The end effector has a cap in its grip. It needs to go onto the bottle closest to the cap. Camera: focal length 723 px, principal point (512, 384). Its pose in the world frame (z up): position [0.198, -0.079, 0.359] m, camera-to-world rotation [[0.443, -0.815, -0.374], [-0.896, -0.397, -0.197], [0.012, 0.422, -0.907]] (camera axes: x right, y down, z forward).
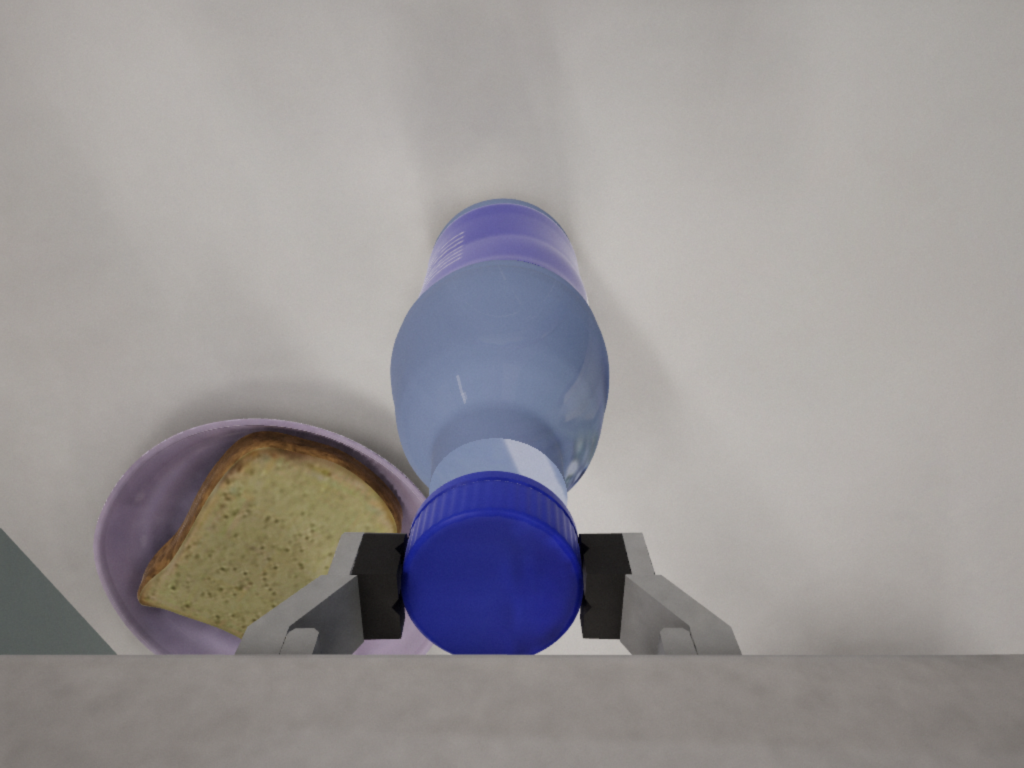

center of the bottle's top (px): (498, 498)
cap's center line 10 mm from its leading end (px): (492, 570)
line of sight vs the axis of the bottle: 34 degrees
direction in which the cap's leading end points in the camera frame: [0.00, -0.32, 0.95]
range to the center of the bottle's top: 18.2 cm
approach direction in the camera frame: [-0.01, -0.42, 0.91]
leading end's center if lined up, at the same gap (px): (498, 523)
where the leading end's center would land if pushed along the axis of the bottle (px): (494, 520)

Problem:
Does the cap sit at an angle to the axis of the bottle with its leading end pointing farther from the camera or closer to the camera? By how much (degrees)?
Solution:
6 degrees farther

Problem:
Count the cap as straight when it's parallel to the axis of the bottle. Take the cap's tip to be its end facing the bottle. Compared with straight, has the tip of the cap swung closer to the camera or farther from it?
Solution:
farther

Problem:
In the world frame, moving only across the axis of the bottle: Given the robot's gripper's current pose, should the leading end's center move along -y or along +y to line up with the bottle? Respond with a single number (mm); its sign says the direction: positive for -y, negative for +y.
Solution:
-1.8

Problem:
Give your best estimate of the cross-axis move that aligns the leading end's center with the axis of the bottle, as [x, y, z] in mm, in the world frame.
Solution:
[6.4, 1.8, 0.0]

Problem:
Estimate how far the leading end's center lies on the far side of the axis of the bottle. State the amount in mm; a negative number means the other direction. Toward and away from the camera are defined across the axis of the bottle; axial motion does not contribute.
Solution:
+6.6

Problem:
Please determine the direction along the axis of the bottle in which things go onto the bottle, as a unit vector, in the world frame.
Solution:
[0.00, 0.00, -1.00]

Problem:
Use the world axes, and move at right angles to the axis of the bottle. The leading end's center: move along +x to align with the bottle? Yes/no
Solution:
yes
